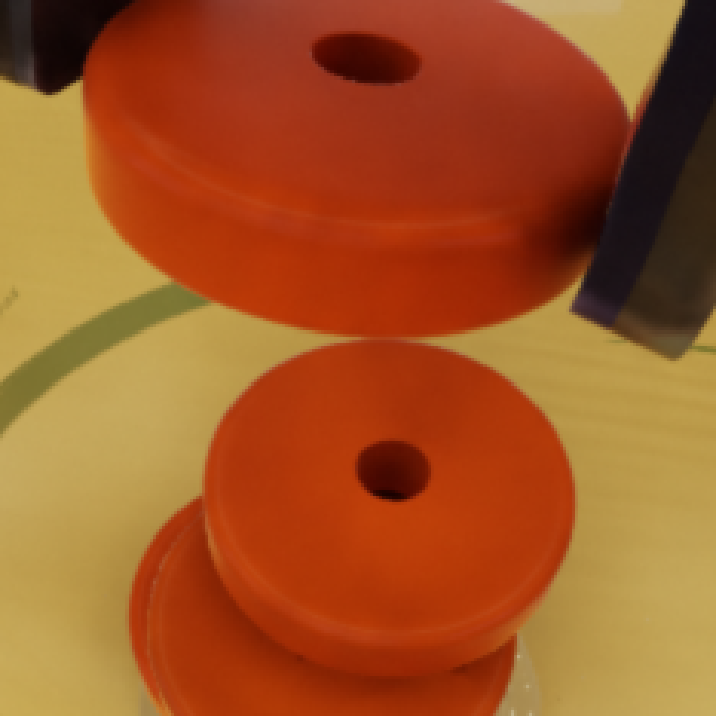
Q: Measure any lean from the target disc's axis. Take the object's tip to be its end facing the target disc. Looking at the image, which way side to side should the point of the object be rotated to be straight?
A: Right
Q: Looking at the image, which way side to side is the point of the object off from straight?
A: Left
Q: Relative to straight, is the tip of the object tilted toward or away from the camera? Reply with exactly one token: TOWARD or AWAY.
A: TOWARD
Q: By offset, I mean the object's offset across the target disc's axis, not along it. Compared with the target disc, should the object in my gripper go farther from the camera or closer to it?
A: It should go closer to the camera.
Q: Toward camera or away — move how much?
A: 0.9 mm toward the camera.
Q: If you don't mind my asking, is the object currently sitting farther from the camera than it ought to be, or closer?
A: farther
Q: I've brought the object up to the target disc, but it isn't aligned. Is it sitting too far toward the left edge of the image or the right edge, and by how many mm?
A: The left edge, 6.2 mm
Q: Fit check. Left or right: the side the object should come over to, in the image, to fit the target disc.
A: Right
